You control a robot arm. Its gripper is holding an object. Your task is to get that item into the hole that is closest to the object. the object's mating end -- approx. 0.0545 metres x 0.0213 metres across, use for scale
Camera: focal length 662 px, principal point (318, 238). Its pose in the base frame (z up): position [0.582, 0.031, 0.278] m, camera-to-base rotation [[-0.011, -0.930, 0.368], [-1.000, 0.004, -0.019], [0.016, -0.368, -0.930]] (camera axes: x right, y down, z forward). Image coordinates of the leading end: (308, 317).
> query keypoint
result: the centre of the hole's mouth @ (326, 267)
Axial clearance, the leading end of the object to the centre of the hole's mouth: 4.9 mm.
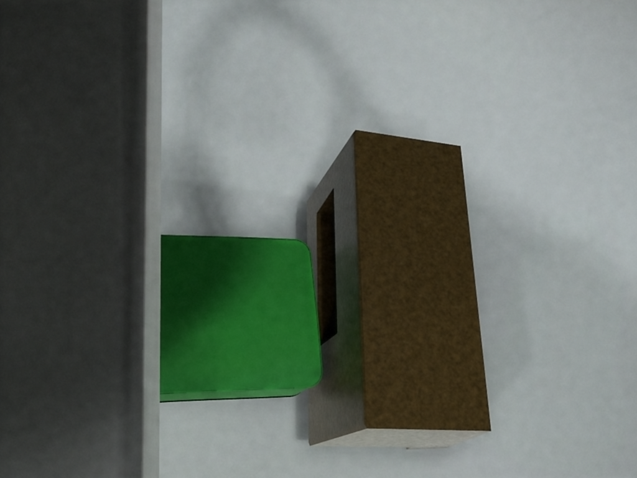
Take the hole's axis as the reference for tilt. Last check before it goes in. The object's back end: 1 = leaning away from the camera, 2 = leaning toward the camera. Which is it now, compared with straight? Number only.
2
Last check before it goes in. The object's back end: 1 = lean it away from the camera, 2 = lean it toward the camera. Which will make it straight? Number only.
1
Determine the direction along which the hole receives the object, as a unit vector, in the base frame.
[0.00, -0.96, -0.28]
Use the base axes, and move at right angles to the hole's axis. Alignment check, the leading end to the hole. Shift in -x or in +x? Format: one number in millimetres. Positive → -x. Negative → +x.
-18
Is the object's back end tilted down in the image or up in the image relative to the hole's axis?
Down
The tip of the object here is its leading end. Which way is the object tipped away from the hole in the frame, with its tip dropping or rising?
rising
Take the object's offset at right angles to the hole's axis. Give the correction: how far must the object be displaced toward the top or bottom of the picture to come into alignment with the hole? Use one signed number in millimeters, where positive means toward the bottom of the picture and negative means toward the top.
-19 mm
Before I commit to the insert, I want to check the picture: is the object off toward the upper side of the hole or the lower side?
It's off toward the lower side in the picture.
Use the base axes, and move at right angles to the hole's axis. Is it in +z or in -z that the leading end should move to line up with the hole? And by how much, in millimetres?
+z, 6 mm
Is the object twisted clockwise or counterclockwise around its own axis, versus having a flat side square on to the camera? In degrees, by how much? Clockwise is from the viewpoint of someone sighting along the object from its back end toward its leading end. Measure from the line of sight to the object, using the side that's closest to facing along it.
Counterclockwise, 14.5°
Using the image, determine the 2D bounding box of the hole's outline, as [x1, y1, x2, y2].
[316, 187, 337, 347]
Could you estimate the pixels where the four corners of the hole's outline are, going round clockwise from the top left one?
(333, 187), (337, 333), (318, 347), (316, 211)
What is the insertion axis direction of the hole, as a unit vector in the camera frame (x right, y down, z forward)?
[0.96, 0.10, 0.28]
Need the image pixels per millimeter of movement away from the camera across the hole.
0.8
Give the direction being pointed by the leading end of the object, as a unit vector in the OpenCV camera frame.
[0.94, 0.03, 0.33]
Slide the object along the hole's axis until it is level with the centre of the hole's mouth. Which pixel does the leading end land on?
(321, 318)
